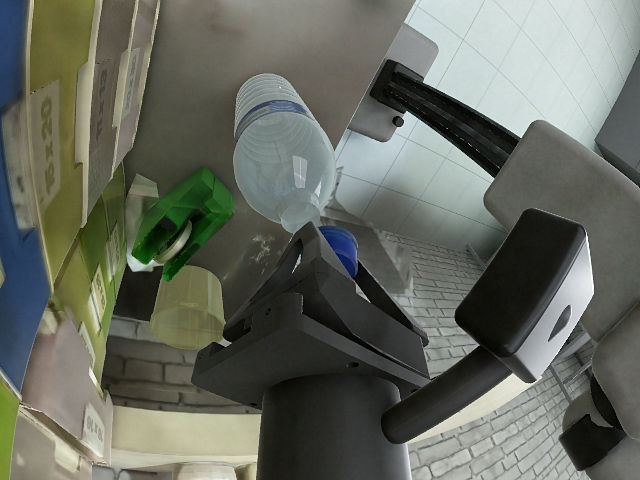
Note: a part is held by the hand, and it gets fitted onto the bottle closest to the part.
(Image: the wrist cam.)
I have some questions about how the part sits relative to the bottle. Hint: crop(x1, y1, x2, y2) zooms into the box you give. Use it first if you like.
crop(260, 190, 380, 310)
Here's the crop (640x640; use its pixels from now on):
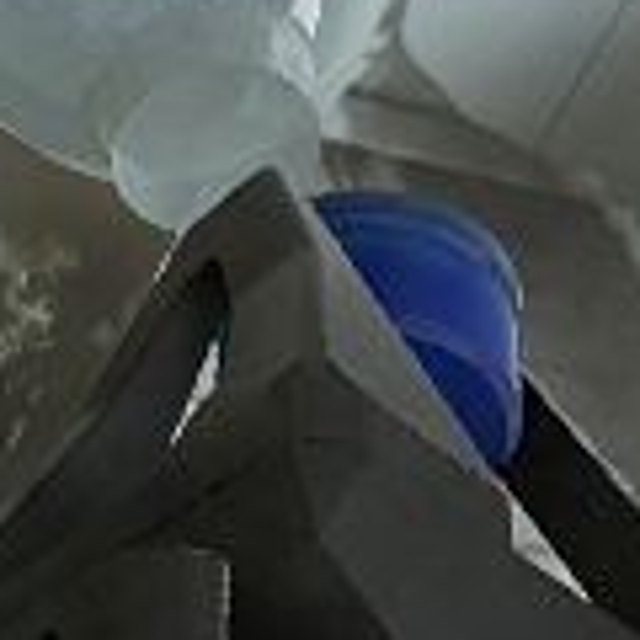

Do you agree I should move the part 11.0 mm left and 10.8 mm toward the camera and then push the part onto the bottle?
Not yet. Swing the part's rear end 15° right and 5° away from the camera, pivoting on its leading end. Then make that move, and slide it straight on.

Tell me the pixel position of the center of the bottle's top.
(217, 152)

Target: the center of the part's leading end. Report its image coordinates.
(368, 308)

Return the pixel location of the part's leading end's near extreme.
(335, 190)

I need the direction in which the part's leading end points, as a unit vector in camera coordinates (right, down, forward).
[0.04, -0.65, 0.76]

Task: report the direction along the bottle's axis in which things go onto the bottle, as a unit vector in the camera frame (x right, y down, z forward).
[-0.23, -0.65, 0.73]

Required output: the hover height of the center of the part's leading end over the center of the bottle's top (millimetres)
22.9

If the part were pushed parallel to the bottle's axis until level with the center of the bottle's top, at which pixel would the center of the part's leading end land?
(323, 187)
